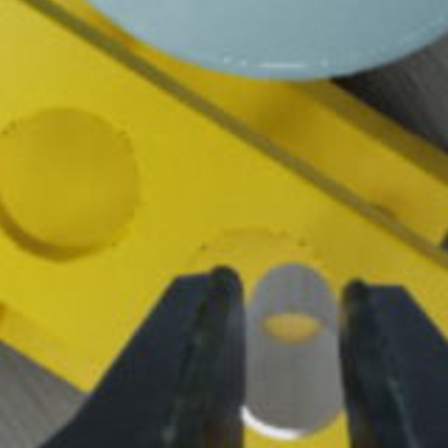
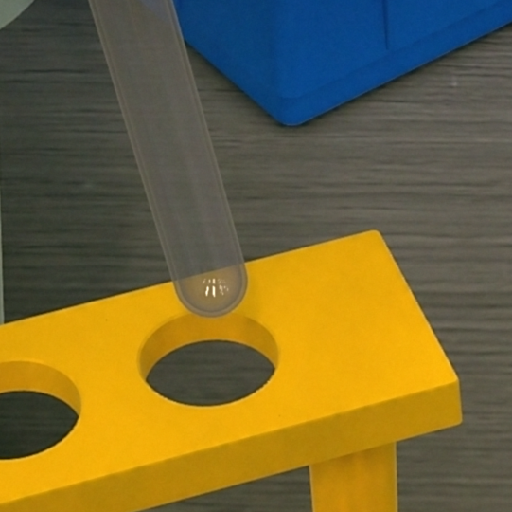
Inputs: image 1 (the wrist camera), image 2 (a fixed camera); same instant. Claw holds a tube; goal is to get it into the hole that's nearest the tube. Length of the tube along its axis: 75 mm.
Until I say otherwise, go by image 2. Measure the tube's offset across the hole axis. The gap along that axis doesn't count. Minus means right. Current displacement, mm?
-2 mm
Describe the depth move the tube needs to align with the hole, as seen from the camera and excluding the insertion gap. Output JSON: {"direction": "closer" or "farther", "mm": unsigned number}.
{"direction": "closer", "mm": 5}
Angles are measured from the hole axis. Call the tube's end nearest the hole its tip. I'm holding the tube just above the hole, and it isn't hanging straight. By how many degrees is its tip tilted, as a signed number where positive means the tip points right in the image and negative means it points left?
9°
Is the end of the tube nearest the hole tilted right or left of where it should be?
right
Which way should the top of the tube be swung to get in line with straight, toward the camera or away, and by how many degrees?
Toward the camera, 9°
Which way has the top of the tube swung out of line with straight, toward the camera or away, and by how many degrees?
Away from the camera, 9°
